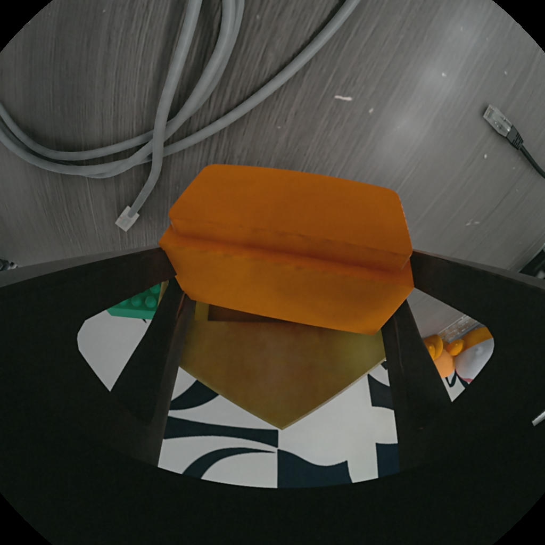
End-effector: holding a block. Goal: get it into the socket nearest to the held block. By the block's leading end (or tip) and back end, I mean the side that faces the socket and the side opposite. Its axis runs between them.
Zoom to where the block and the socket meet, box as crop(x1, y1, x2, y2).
crop(120, 130, 440, 450)
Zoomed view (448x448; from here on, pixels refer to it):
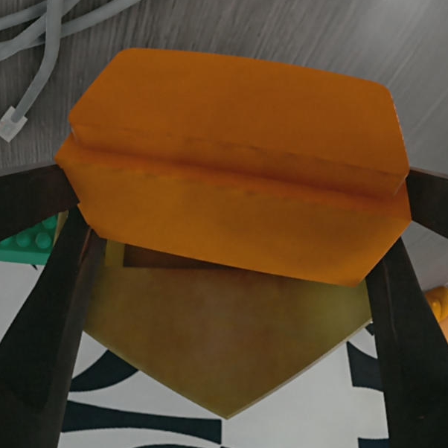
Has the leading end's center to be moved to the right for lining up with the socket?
no
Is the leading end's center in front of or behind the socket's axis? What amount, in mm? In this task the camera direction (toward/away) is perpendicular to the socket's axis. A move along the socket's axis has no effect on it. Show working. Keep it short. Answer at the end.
Leading end at [233, 206], socket at [224, 208]
Gap along the axis ≈ 10.8 mm
Pushed straight in, it lands at [230, 222]
Its miss has a component of 12.6 px toward the viewer
Scale that way ≈ 3.19 px/mm
Offset = 12.6 / 3.19 = 3.9 mm
Final answer: in front, 3.9 mm
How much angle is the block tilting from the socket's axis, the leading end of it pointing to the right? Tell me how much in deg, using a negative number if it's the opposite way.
3
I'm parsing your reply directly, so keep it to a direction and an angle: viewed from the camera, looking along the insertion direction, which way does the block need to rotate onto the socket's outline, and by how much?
counterclockwise 13°
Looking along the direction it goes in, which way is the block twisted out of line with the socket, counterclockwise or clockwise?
It's twisted 13° clockwise out of line.
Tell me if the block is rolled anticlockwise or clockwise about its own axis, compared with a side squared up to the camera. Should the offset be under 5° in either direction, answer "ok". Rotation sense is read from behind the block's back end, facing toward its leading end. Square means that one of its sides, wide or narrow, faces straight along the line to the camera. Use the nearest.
clockwise
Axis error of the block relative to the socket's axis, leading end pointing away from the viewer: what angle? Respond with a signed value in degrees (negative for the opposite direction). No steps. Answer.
-10
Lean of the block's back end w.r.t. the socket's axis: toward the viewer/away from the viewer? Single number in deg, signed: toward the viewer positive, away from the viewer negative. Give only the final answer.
-10
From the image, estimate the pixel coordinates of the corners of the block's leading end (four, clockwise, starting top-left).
[139, 142], [353, 179], [355, 288], [93, 236]
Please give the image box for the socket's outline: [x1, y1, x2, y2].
[104, 156, 342, 266]
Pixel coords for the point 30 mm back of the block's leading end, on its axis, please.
[241, 113]
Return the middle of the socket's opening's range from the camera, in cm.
9.8 cm
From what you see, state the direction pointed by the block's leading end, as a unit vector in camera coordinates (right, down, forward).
[0.00, 0.60, 0.80]
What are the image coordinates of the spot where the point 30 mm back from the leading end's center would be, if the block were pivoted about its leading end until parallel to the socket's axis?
[246, 133]
